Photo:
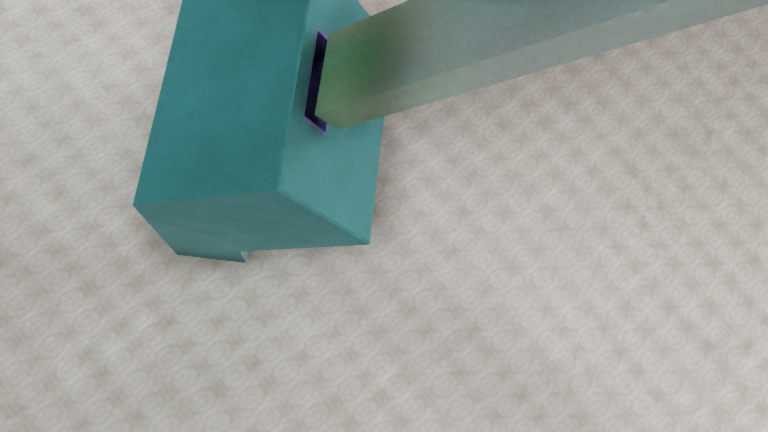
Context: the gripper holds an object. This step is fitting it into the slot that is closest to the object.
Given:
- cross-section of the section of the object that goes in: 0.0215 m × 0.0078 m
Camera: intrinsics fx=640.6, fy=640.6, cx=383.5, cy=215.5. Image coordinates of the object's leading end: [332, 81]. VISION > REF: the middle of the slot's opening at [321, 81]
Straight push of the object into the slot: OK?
Not yet. Tilt the object's rear end 6 degrees down in the image and 8 degrees away from the camera, pivoting on its leading end. Shift the object 1 mm up in the image and 1 mm toward the camera. Then push it straight in.
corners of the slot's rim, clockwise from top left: [317, 30], [337, 50], [325, 132], [304, 115]
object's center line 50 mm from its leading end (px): [531, 10]
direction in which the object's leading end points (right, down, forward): [-0.78, 0.13, 0.61]
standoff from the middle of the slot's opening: 3 mm
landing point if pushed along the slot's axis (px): [323, 83]
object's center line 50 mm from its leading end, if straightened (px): [548, 38]
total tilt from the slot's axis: 10 degrees
